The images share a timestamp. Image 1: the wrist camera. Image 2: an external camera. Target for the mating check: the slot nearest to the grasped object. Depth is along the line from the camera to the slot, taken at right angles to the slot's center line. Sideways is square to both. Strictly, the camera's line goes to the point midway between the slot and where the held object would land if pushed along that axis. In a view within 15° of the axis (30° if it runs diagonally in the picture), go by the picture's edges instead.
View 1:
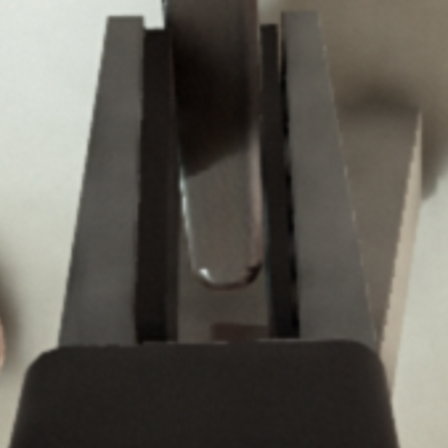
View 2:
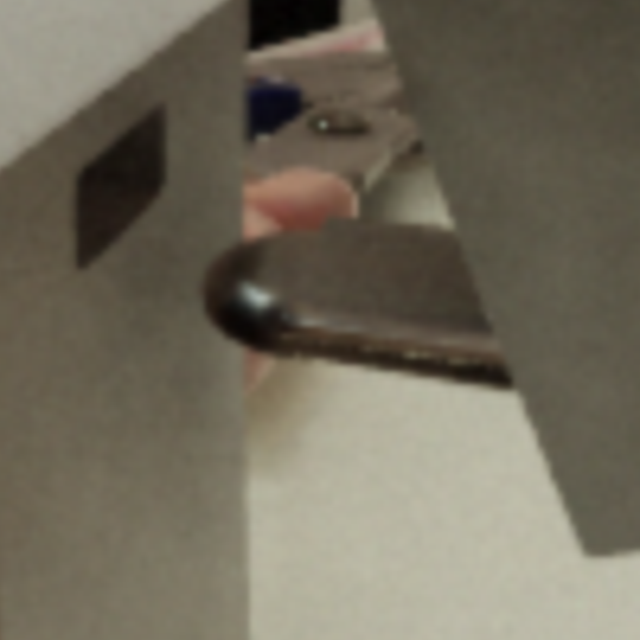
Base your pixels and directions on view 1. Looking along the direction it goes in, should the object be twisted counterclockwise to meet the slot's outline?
No.
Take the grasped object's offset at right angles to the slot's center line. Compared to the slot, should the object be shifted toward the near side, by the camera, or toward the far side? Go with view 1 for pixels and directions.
Toward the near side, 6 mm.
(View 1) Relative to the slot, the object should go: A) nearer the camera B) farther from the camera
A
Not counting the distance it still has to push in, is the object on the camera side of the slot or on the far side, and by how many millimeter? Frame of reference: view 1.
On the far side, 6 mm.
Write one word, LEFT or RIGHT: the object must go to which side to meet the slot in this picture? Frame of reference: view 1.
RIGHT
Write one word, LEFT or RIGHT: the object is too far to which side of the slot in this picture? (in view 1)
LEFT
